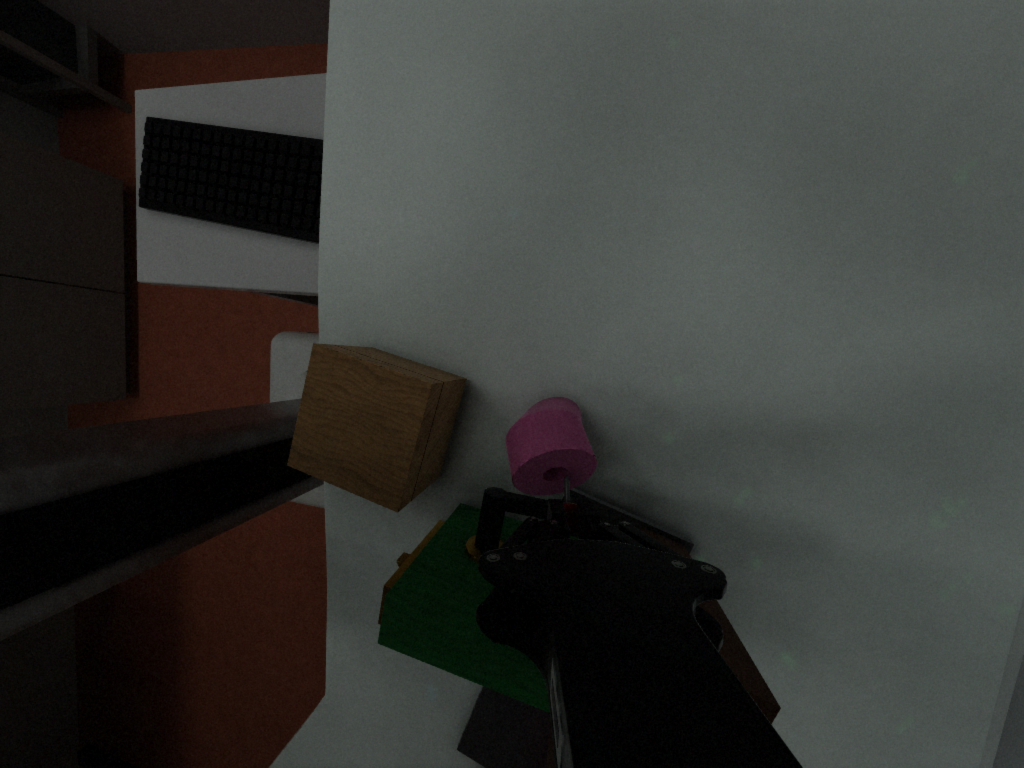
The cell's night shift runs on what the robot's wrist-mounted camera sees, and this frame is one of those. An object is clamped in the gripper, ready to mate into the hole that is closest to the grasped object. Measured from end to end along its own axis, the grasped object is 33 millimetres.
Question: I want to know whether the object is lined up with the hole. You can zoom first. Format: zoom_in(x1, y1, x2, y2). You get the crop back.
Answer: zoom_in(490, 440, 590, 540)
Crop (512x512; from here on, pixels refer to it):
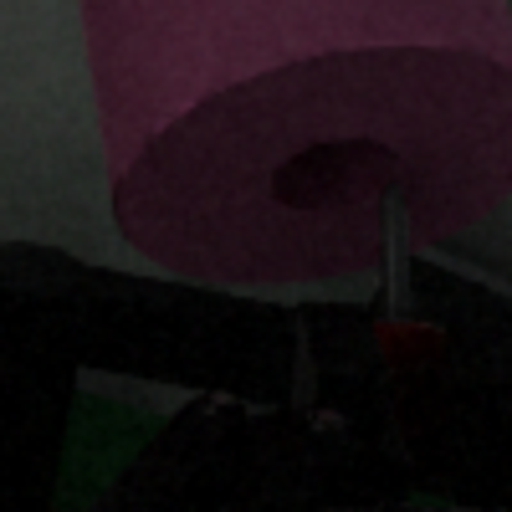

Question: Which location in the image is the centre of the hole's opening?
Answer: [333, 175]

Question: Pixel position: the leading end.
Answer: [391, 181]

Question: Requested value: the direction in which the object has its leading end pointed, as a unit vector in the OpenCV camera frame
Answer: [0.05, -0.86, 0.50]

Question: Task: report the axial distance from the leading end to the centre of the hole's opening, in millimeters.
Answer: 2.6

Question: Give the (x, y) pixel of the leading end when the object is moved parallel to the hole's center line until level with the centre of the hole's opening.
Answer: [385, 161]

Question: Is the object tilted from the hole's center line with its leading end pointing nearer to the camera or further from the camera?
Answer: Nearer

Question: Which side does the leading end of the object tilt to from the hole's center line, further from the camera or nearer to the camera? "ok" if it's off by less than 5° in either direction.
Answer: Nearer

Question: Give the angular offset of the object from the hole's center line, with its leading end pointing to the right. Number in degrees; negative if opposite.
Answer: 15

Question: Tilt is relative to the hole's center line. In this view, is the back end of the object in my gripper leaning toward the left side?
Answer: Yes

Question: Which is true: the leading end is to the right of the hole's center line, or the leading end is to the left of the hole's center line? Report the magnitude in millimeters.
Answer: 6.6 mm right

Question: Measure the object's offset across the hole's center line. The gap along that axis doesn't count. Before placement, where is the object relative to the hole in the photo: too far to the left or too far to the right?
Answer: It's too far to the right.

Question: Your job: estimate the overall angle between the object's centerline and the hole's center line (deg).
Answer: 20
